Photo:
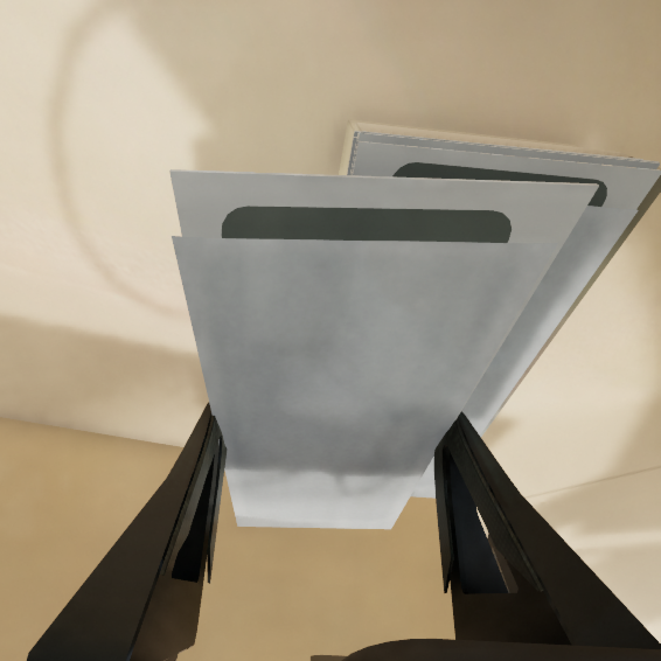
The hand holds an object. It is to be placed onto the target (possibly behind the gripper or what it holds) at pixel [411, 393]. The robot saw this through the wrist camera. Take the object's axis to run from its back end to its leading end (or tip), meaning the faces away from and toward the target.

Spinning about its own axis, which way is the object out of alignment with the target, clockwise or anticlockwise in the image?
It's out anticlockwise.

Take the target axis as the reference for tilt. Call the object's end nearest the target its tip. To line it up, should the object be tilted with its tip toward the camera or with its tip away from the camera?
Tilt it 4° with its tip away from the camera.

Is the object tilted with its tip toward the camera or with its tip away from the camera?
It's tilted 4° with its tip toward the camera.

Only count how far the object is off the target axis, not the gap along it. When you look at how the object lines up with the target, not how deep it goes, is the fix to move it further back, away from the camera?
Yes

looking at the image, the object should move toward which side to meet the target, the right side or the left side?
the right side

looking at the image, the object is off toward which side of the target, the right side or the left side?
the left side

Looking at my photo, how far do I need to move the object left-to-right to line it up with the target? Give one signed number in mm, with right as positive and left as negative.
+33.0 mm
